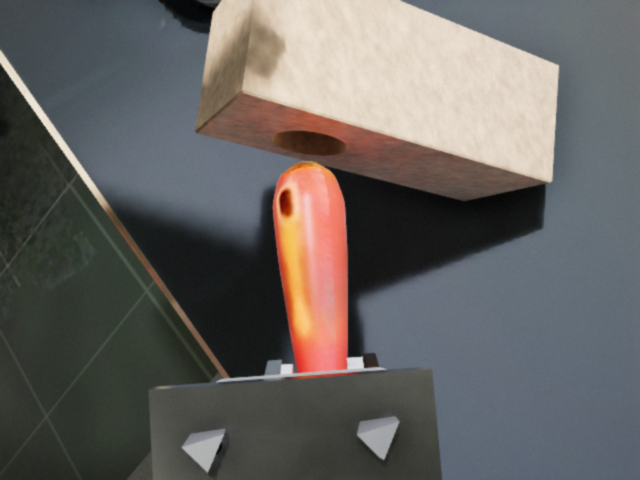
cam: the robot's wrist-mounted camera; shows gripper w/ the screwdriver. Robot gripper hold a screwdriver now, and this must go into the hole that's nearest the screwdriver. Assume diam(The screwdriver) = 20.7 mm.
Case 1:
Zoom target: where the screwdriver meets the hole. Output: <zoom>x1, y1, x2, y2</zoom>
<zoom>140, 40, 480, 380</zoom>
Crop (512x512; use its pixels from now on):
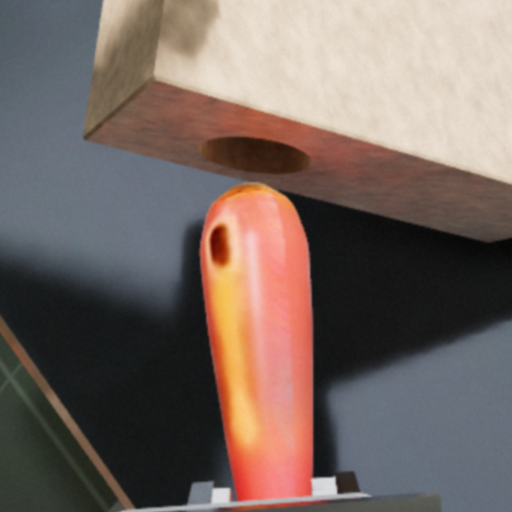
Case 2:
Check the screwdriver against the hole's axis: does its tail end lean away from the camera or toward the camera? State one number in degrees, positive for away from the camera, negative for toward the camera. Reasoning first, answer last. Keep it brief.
If it were straight, the screwdriver would be seen about 75° from end-on
It's seen about 67° from end-on
Its tail end leans 75 - 67 = 8° toward the camera, so its leading end points away from the camera
=> -8
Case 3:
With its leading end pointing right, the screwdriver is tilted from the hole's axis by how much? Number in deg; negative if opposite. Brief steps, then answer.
Leading end at (249, 190)
50 mm back along its center line: (270, 446)
If it were straight, that would be at (217, 447)
The difference has a component of 51.5 px right
At about 5.45 px/mm, that's 51.5 / 5.45 = 9.4 mm
Its tail end leans asin(9.4 / 50) = 11° that way, so its leading end points left
=> -11
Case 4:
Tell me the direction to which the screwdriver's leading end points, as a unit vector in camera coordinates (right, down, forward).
[-0.08, -0.96, 0.28]
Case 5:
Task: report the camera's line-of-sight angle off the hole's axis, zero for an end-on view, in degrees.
72
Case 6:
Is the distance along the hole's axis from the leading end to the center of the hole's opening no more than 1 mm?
no
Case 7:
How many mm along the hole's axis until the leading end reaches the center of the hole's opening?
6.7 mm
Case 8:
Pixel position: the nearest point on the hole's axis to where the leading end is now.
(251, 189)
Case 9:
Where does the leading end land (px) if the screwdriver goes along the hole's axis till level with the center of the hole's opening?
(253, 157)
